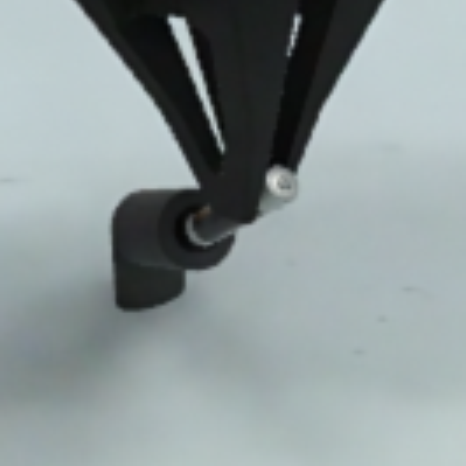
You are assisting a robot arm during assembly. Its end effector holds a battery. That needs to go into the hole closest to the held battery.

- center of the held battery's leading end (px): [200, 230]
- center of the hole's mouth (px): [197, 229]
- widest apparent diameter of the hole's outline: 49 px
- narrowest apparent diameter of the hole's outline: 47 px
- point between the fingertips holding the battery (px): [248, 213]
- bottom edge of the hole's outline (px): [196, 253]
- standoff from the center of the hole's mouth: 3 mm
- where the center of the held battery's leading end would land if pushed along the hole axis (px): [196, 230]
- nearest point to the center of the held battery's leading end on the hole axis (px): [201, 229]
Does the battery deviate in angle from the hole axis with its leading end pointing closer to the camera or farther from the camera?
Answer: closer
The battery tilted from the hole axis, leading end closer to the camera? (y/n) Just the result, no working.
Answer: yes
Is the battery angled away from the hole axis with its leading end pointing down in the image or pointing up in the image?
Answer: down
